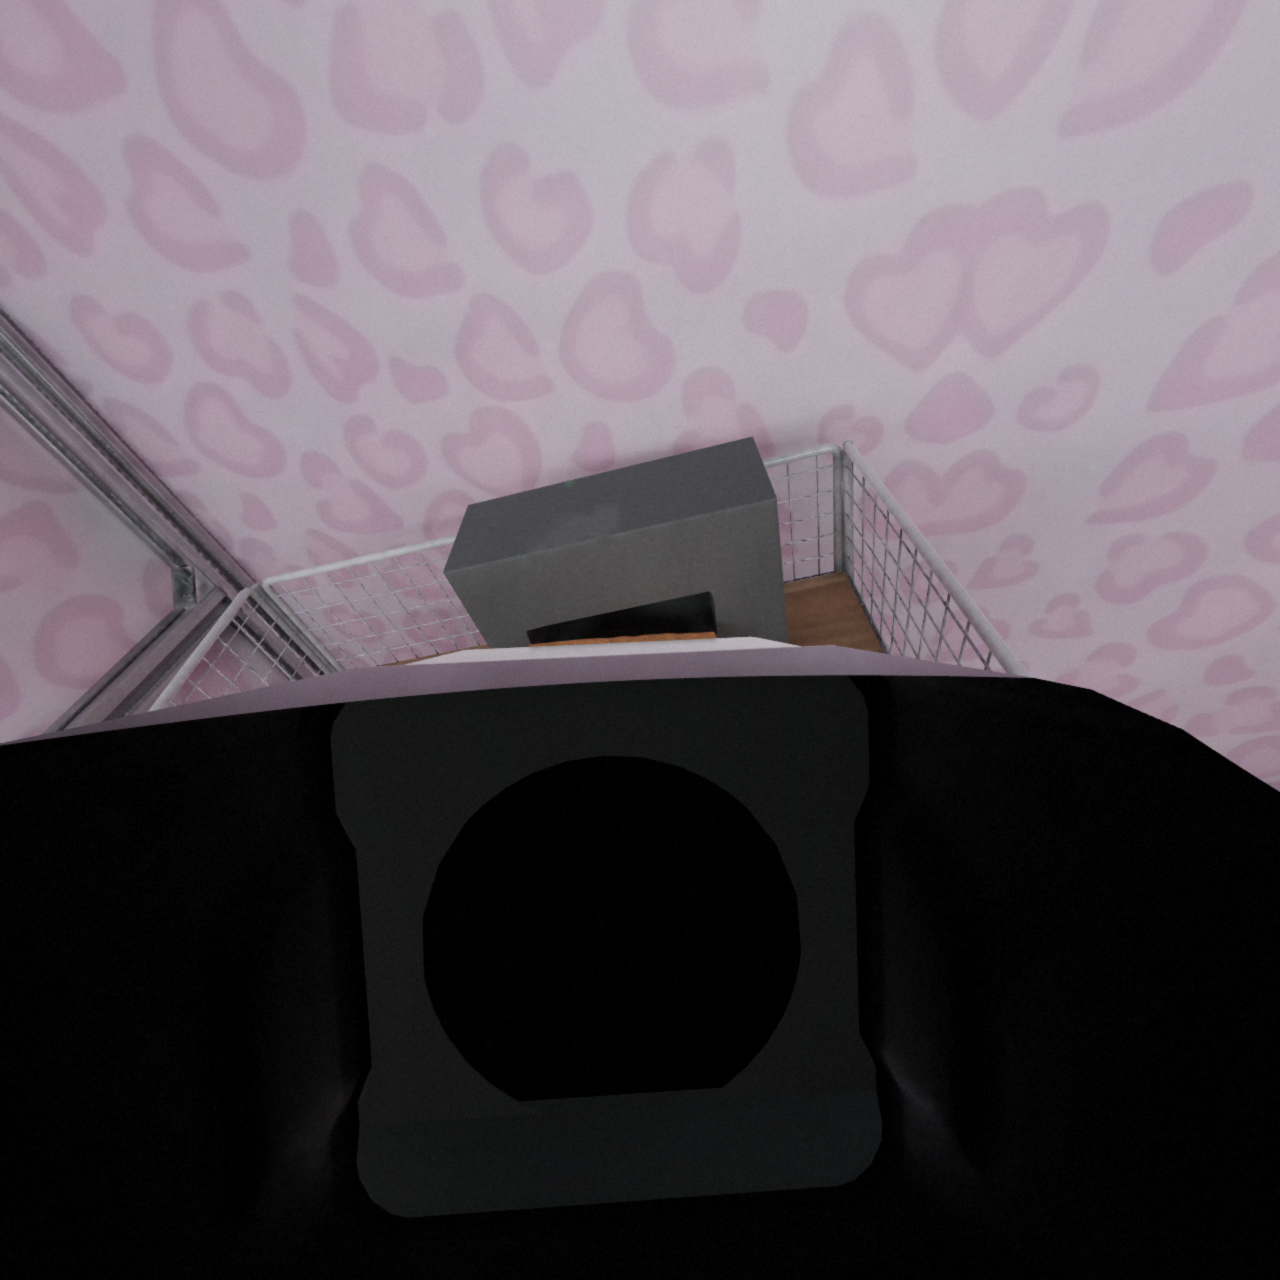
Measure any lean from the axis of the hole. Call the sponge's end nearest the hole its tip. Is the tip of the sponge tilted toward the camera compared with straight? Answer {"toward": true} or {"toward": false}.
{"toward": false}

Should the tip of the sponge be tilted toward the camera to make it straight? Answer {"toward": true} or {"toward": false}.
{"toward": true}

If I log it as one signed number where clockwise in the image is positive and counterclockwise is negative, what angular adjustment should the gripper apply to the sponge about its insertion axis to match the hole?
-12°

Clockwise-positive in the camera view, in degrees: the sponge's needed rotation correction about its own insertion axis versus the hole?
-12°

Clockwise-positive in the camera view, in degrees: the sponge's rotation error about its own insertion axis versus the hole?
12°
